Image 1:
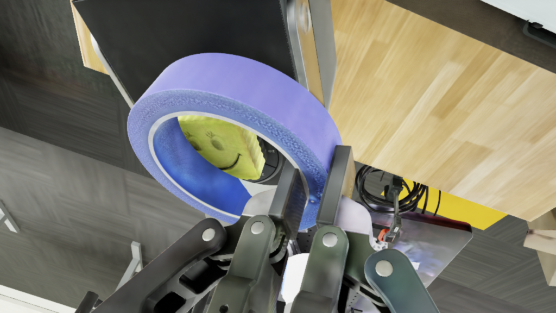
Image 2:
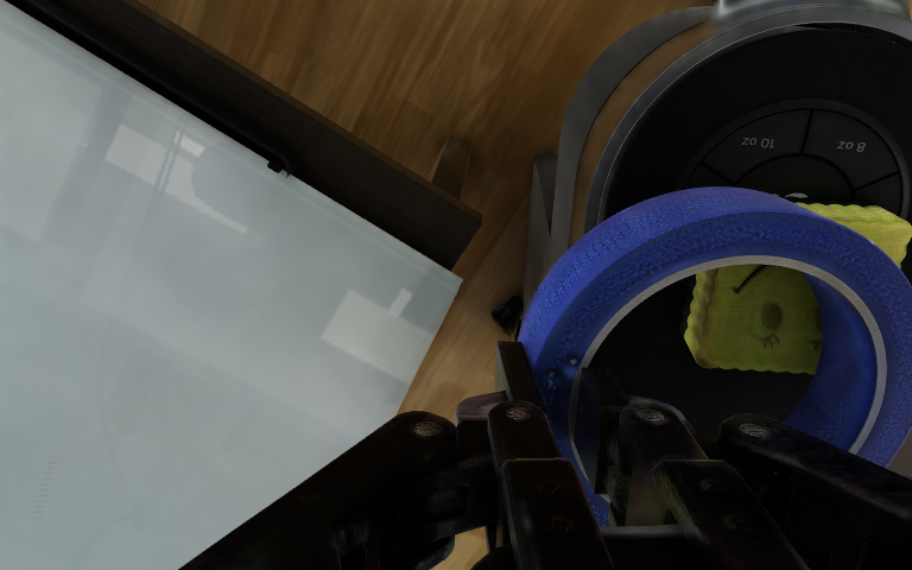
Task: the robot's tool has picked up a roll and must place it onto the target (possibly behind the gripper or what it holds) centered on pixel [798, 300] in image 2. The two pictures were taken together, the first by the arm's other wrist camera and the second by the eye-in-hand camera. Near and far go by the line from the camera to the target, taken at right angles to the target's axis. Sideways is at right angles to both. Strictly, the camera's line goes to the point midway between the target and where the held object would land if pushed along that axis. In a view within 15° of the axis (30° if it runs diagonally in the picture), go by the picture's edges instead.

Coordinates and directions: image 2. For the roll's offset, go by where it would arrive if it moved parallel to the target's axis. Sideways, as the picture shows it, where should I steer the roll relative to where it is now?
Further right
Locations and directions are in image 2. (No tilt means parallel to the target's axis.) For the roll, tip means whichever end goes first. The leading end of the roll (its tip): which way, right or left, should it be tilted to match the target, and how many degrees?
Right, 6°
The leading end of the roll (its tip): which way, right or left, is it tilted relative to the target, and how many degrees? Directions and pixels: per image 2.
Left, 6°
